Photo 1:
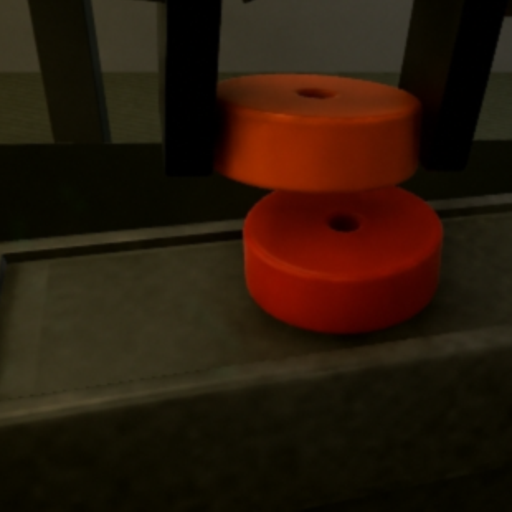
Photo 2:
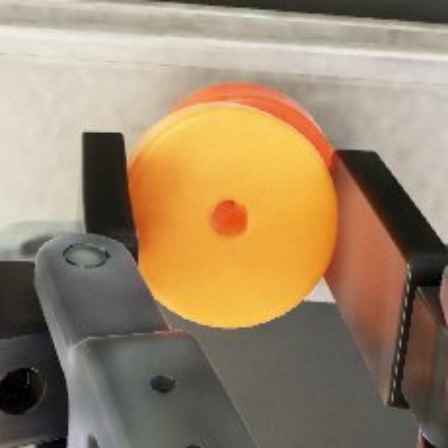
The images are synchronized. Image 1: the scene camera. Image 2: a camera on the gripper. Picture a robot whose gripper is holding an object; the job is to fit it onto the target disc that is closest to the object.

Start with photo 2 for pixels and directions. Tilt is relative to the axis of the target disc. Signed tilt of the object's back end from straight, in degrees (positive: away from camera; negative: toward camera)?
-8°

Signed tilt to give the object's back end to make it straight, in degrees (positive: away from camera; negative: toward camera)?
+8°

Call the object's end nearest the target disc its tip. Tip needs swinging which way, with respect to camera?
Toward the camera.

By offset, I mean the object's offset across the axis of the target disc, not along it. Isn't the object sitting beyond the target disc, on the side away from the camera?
No

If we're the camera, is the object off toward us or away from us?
toward us

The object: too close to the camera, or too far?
Too close

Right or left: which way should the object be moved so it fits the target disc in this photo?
right

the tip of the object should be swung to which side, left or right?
right

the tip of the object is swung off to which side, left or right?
left
